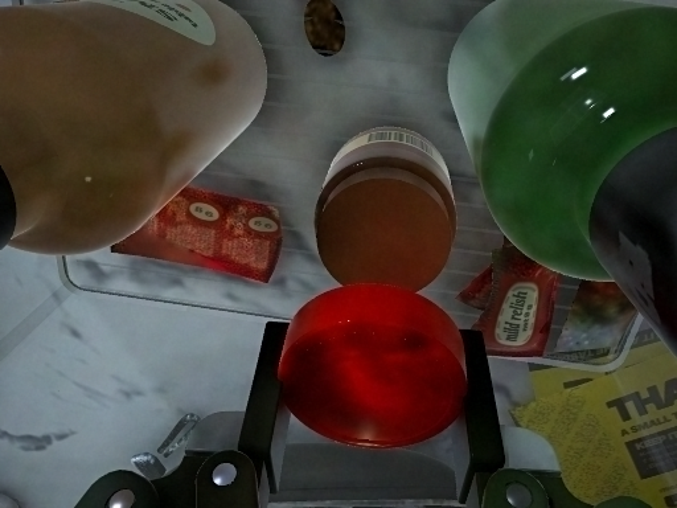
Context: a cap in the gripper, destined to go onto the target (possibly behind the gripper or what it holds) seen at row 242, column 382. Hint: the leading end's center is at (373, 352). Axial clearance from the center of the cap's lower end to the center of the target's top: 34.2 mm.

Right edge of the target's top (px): (451, 248)
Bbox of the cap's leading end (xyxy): [285, 282, 463, 410]
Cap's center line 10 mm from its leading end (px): (371, 383)
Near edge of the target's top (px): (388, 177)
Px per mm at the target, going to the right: 3.4
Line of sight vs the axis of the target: 26°
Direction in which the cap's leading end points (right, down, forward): [0.11, -0.57, 0.81]
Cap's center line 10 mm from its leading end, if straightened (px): (371, 378)
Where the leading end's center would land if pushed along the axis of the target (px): (379, 283)
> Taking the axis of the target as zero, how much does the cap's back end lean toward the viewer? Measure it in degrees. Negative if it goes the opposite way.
-8
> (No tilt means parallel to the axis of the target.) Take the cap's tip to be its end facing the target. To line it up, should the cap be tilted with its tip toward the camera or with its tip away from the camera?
Tilt it 8° with its tip away from the camera.
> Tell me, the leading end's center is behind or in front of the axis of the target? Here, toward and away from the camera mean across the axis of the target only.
Behind
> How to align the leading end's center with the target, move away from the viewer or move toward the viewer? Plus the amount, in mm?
Toward, 14.1 mm
